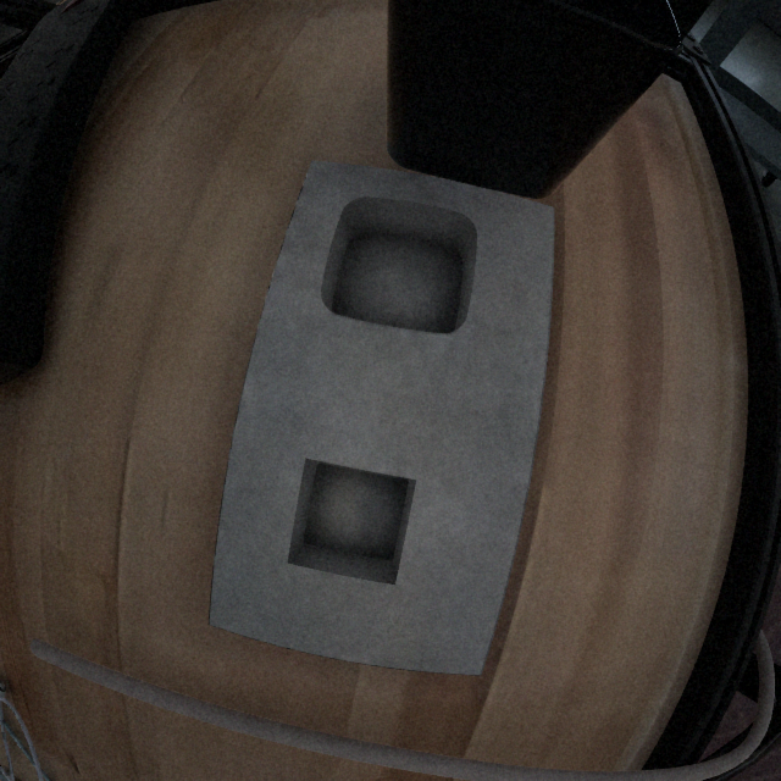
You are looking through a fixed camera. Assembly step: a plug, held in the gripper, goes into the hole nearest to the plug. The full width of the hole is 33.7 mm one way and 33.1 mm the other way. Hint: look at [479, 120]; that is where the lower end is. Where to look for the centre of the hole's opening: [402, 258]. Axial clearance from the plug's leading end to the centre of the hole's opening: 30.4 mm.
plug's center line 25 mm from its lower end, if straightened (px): [513, 6]
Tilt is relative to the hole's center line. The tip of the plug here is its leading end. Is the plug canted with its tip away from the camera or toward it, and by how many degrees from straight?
Tip away from the camera, 9°
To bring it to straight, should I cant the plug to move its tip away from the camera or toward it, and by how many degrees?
Tip toward the camera, 9°
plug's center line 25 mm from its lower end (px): [517, 19]
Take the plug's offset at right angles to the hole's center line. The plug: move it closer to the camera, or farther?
Closer
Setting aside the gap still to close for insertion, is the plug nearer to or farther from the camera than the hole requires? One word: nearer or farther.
farther
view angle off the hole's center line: 27°
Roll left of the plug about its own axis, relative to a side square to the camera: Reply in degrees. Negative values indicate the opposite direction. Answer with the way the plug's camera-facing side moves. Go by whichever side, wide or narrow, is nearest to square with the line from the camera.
-9
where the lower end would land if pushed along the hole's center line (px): [452, 208]
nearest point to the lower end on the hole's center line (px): [412, 174]
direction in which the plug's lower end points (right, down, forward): [-0.01, -0.02, 1.00]
